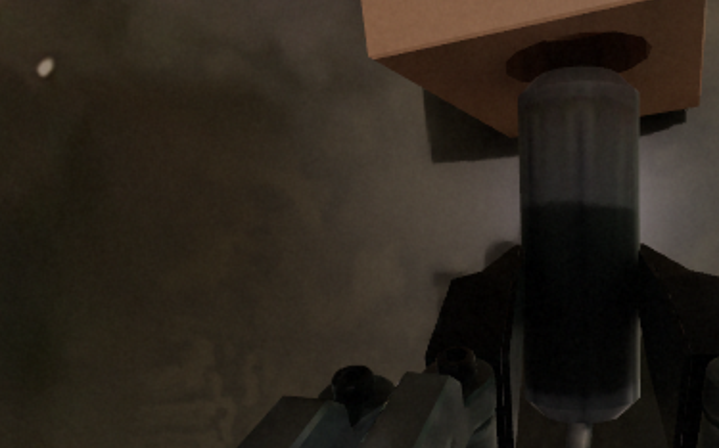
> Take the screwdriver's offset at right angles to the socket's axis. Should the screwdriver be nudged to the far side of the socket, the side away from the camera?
No

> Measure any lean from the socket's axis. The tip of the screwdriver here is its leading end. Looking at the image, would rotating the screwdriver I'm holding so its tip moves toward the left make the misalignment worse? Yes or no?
No

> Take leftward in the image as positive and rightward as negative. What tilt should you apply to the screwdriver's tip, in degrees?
6°
